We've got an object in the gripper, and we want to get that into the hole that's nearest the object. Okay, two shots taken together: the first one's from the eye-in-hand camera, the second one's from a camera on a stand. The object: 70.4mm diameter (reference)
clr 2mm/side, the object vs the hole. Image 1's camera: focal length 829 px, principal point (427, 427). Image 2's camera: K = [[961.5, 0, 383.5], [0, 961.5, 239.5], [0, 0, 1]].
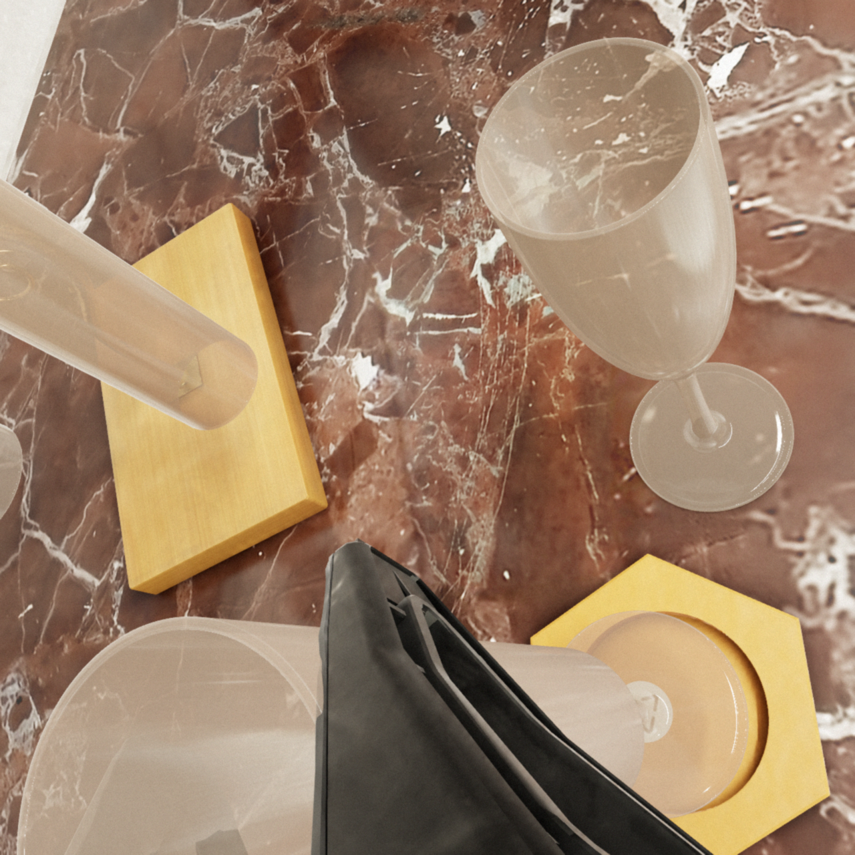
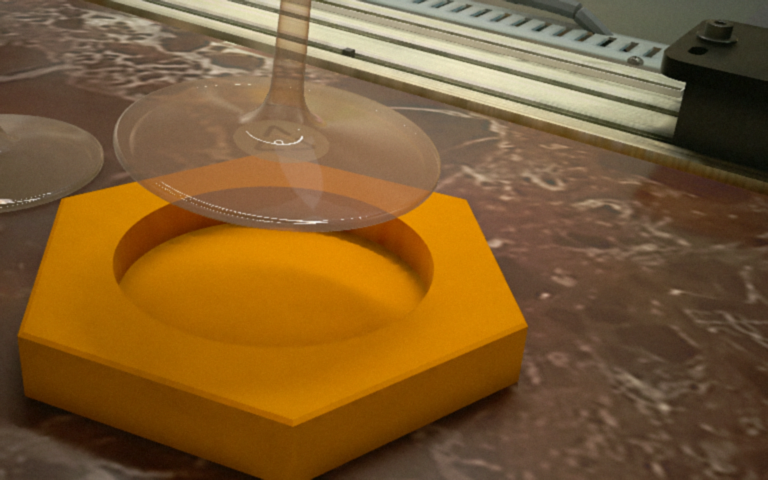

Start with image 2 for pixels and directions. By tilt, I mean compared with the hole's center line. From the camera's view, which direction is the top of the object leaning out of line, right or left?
Right

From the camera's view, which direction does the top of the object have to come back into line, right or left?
Left

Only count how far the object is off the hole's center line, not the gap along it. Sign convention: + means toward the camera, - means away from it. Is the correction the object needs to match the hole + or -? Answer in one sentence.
The correction is -.

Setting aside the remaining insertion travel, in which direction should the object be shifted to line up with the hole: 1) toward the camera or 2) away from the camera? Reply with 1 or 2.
2

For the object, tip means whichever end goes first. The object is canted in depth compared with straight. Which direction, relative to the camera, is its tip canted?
Away from the camera

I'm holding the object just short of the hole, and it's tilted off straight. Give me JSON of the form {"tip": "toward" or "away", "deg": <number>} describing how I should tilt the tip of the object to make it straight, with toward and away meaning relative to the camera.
{"tip": "toward", "deg": 3}

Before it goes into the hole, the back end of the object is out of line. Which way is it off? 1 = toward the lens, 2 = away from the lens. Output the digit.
1
